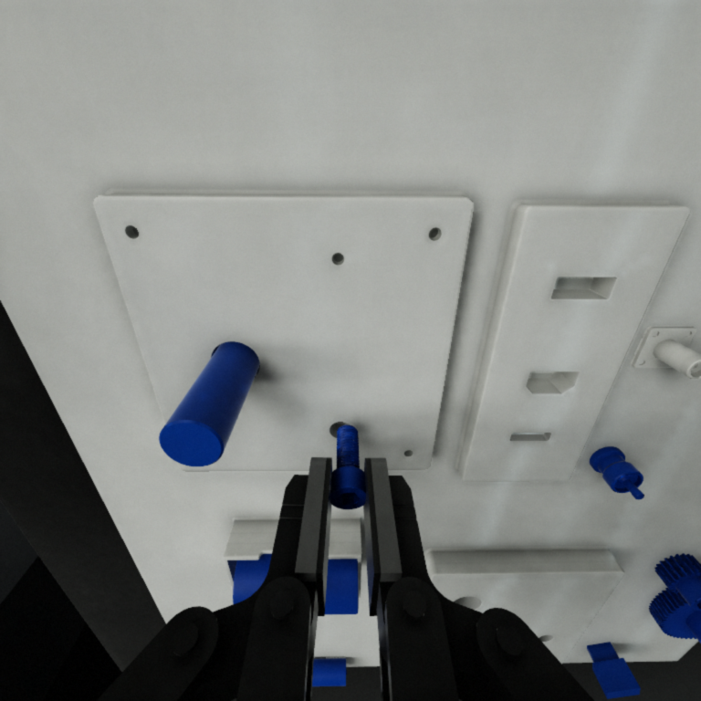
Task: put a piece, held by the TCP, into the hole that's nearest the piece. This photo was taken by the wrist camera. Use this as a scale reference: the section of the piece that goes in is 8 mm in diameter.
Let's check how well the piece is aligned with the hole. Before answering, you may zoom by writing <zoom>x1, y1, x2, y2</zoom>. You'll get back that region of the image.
<zoom>270, 370, 420, 520</zoom>
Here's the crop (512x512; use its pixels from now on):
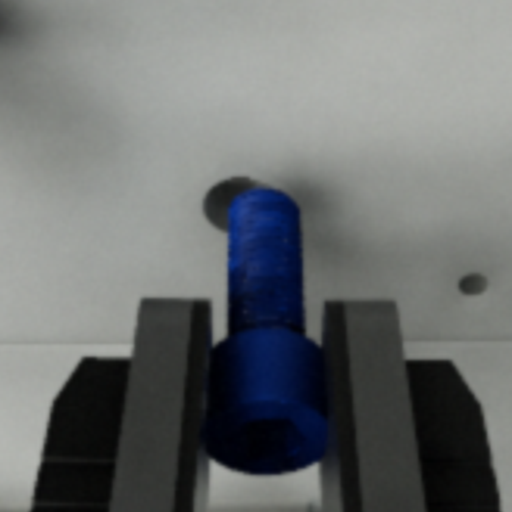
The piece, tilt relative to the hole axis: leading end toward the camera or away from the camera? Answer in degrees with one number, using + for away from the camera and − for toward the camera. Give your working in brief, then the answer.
If it were straight, the piece would be seen about 42° from end-on
It's seen about 48° from end-on
Its back end leans 48 - 42 = 6° away from the camera, so its leading end points toward the camera
=> -6
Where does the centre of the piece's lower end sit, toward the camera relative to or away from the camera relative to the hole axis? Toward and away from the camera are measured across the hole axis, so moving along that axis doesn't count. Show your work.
Leading end at (264, 210), hole at (241, 207)
Gap along the axis ≈ 5.7 mm
Pushed straight in, it lands at (264, 177)
Its miss has a component of 29.5 px toward the camera
Scale that way ≈ 6.47 px/mm
Offset = 29.5 / 6.47 = 4.6 mm
=> Toward
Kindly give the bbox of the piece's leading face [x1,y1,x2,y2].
[228, 185, 300, 235]
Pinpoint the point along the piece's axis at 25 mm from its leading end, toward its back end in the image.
(266, 409)
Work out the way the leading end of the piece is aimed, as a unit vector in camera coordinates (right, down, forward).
[-0.02, -0.57, 0.82]
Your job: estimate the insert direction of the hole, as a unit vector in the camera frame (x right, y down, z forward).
[-0.02, -0.48, 0.88]
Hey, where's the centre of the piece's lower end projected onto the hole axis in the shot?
(241, 241)
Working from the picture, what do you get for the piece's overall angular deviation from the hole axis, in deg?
6°
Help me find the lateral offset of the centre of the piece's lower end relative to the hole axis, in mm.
5.3 mm
